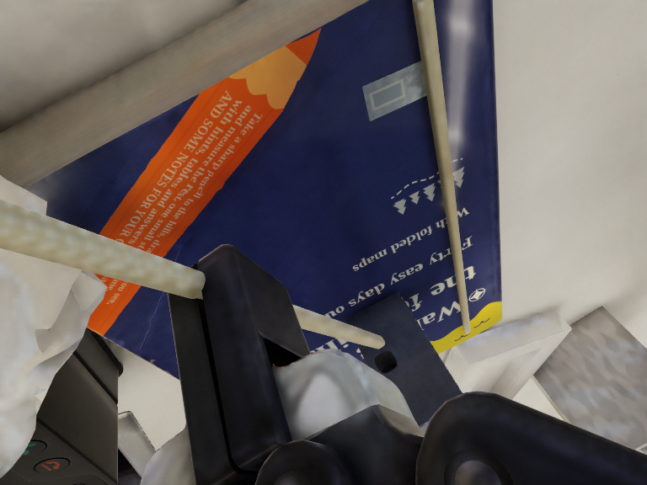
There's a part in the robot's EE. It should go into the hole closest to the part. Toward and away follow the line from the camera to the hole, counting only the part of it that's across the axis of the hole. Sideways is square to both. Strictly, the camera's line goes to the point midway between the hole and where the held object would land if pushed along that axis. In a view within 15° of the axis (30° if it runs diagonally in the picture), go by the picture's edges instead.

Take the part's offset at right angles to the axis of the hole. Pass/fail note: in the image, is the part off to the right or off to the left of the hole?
Off to the right
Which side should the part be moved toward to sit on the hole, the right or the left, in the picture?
left
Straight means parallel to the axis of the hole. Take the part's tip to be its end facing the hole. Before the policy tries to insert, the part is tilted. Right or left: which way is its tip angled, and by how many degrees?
Right, 10.4 degrees
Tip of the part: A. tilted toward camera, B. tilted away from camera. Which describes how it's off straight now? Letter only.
B
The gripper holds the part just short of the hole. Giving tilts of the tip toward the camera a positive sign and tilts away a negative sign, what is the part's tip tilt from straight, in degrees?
-16.4°
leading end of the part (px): (378, 342)
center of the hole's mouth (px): (385, 361)
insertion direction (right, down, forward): [0.32, 0.59, 0.74]
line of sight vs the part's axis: 14.3°
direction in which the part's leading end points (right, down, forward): [0.36, 0.29, 0.89]
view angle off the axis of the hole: 23.9°
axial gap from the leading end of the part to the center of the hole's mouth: 20.2 mm
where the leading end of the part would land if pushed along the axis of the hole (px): (387, 359)
